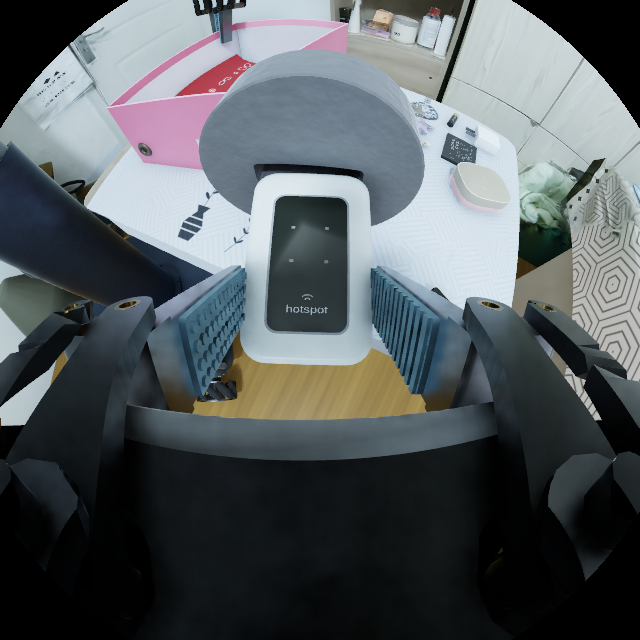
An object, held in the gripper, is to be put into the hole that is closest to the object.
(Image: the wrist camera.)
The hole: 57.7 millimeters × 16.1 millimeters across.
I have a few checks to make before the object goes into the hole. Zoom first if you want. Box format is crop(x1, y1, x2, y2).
crop(180, 150, 500, 470)
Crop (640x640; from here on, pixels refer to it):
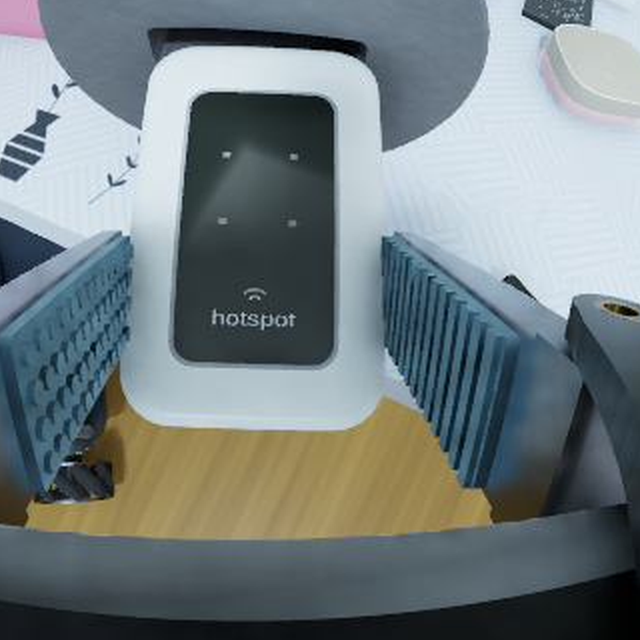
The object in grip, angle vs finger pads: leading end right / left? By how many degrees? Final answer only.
2° right
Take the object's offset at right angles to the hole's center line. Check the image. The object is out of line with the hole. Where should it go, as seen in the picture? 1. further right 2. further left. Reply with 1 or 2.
2
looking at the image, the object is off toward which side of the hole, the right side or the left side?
the right side
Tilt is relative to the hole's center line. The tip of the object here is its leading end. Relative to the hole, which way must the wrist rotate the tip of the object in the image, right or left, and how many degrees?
Right, 6 degrees
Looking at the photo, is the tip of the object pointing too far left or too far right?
It's pointing too far left.
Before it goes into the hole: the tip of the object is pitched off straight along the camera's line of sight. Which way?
Toward the lens
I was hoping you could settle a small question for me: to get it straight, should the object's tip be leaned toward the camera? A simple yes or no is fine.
No
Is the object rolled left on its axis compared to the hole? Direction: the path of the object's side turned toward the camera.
no
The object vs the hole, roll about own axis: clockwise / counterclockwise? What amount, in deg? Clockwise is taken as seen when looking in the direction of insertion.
3° clockwise
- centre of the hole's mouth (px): [255, 51]
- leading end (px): [264, 59]
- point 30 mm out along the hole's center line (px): [237, 140]
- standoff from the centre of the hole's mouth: 2.7 mm
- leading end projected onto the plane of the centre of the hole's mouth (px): [266, 52]
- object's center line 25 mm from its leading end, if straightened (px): [251, 134]
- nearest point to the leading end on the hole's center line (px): [254, 58]
